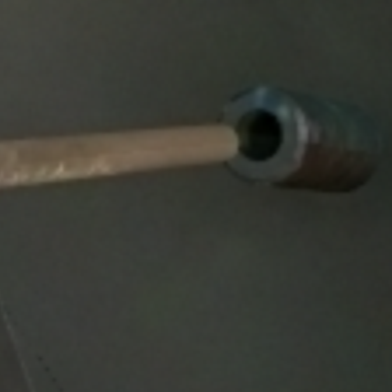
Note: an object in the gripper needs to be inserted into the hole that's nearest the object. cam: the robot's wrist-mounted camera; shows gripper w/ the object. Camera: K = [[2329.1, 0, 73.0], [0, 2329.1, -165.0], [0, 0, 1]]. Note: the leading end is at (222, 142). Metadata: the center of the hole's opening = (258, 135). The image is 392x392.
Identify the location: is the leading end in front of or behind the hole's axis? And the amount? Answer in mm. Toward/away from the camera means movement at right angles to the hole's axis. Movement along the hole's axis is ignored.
in front, 2.3 mm
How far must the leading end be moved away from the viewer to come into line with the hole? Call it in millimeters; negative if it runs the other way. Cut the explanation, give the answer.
2.3
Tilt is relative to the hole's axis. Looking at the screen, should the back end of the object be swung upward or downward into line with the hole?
upward
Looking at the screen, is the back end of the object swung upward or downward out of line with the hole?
downward
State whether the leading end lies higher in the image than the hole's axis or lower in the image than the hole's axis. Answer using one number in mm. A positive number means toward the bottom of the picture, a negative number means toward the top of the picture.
0.8
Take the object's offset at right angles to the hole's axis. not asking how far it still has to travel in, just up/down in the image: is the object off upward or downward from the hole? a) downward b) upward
a
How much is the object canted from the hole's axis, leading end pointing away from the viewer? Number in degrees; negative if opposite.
1
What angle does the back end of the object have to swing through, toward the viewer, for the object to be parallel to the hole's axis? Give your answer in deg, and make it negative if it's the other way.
-1
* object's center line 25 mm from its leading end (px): (30, 162)
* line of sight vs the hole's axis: 23°
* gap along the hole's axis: 10.7 mm
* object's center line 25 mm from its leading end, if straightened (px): (26, 114)
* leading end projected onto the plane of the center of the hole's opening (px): (289, 152)
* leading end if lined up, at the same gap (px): (190, 124)
